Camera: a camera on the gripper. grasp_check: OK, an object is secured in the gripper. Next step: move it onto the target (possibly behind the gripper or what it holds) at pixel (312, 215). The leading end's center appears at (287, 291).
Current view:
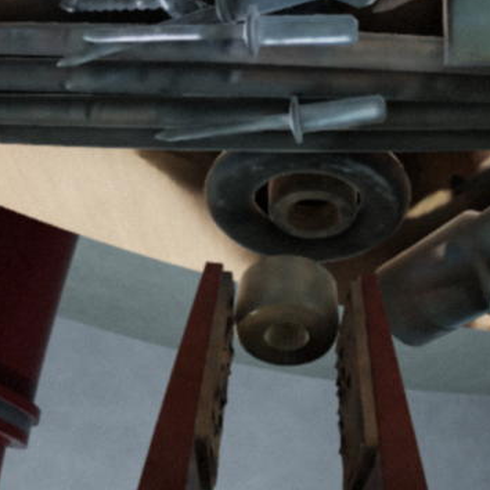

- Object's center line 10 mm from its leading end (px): (286, 323)
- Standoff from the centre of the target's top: 20.5 mm
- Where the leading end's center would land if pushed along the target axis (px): (290, 219)
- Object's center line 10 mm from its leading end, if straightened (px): (286, 330)
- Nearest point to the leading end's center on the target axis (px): (312, 288)

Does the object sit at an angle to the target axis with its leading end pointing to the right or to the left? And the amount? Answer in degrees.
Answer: 1 degree left

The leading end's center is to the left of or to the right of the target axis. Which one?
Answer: Left

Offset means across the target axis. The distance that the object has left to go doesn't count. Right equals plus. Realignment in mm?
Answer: 5.6 mm

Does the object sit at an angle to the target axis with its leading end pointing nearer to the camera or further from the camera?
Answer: Further

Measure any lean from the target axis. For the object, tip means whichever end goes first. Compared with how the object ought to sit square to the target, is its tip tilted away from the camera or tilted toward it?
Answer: Away from the camera

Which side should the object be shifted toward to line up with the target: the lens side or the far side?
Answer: the lens side

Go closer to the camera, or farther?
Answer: Closer.
